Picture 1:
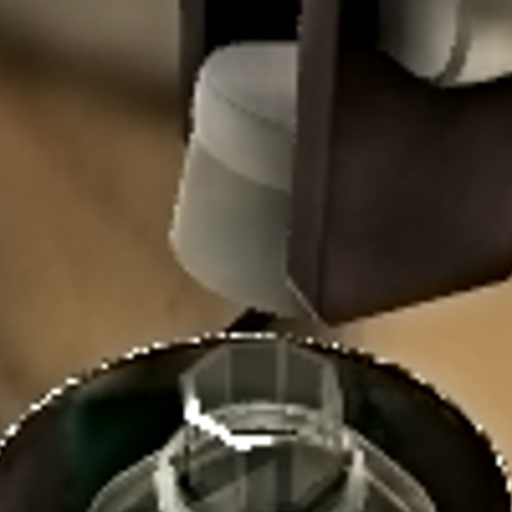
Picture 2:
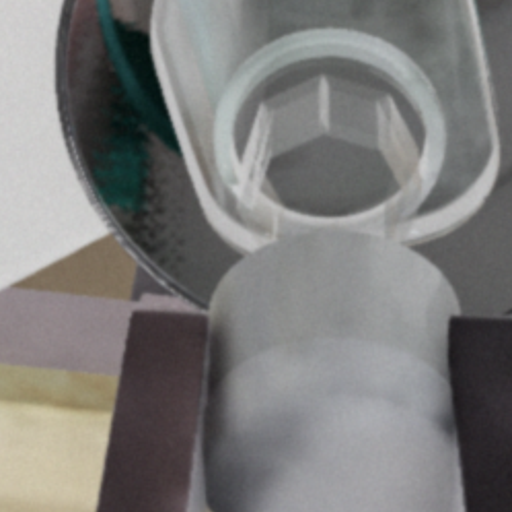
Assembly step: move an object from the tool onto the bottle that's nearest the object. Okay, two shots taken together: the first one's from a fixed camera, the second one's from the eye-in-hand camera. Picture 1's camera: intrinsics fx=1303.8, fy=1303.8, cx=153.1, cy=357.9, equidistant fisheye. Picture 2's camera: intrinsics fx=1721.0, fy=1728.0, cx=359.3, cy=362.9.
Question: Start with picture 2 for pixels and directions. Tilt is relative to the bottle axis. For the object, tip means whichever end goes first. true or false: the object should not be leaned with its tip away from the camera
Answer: false
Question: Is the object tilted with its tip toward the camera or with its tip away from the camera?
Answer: It's tilted 12° with its tip toward the camera.
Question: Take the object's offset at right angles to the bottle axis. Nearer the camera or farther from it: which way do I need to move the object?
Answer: Nearer the camera.
